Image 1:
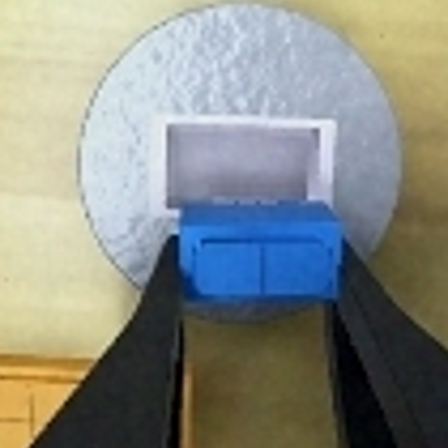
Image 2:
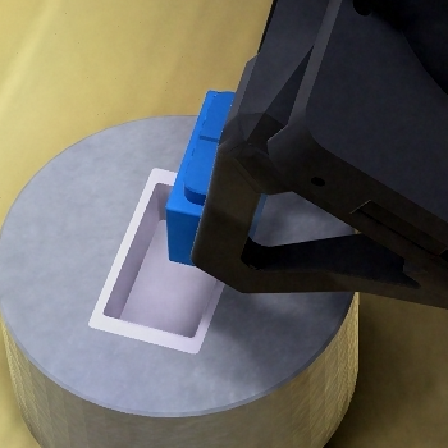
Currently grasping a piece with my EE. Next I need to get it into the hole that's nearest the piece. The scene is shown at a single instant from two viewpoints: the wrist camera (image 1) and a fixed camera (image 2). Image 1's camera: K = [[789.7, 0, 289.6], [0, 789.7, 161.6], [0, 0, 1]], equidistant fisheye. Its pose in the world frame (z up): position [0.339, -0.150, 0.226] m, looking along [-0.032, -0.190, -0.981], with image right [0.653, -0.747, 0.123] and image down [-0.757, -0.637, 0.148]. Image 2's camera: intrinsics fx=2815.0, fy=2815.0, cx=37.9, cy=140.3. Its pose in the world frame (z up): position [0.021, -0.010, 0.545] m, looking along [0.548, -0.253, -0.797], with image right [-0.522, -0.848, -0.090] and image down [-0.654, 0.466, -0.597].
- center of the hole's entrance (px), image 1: (242, 168)
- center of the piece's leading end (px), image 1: (253, 237)
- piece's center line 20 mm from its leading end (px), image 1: (261, 264)
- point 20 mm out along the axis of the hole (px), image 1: (248, 182)
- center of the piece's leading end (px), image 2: (224, 208)
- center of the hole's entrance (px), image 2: (174, 258)
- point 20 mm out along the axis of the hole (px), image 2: (170, 205)
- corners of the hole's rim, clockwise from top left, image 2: (156, 181), (246, 203), (193, 338), (101, 315)
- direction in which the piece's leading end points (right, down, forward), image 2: [0.07, 0.59, 0.80]
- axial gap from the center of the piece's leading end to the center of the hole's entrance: 21.3 mm
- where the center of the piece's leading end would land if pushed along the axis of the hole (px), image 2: (228, 265)
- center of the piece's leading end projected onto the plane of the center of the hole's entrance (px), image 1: (247, 216)

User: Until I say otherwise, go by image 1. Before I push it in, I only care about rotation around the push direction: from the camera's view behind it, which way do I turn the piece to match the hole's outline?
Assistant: Clockwise

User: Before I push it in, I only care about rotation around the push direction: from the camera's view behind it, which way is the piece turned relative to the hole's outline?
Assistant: Counterclockwise

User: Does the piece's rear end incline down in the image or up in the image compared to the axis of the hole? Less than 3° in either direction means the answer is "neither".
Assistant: neither

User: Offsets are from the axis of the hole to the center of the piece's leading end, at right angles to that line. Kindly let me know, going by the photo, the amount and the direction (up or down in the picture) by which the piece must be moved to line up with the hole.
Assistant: Up, 11.8 mm

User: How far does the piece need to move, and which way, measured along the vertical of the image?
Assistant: 11.8 mm toward the top

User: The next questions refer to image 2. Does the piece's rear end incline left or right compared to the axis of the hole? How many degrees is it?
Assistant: right, 1°
